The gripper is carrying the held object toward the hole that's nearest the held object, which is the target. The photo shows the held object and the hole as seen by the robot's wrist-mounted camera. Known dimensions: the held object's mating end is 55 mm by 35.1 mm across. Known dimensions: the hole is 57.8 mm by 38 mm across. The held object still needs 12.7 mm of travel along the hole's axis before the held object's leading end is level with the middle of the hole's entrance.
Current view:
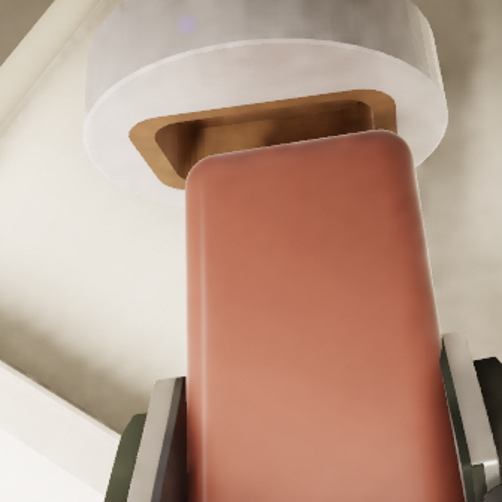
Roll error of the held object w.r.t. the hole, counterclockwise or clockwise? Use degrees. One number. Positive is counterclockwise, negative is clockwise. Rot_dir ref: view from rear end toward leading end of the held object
+3
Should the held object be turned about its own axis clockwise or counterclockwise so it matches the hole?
Clockwise
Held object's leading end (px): [303, 162]
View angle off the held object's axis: 65 degrees
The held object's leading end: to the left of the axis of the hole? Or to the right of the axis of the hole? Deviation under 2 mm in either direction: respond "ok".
Right
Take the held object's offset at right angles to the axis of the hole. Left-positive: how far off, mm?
-8.3 mm
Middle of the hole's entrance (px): [270, 144]
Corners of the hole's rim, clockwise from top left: [145, 126], [371, 95], [378, 160], [185, 186]
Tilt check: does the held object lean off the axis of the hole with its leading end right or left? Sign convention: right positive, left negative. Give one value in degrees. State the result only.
0
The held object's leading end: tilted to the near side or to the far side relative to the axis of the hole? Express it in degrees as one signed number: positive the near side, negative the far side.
+1
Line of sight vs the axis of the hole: 62 degrees
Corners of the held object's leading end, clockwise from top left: [193, 152], [393, 121], [402, 170], [226, 196]
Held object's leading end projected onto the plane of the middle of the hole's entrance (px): [299, 118]
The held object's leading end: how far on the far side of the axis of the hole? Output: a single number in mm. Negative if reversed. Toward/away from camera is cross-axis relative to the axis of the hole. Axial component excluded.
-13.5
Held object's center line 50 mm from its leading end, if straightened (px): [321, 363]
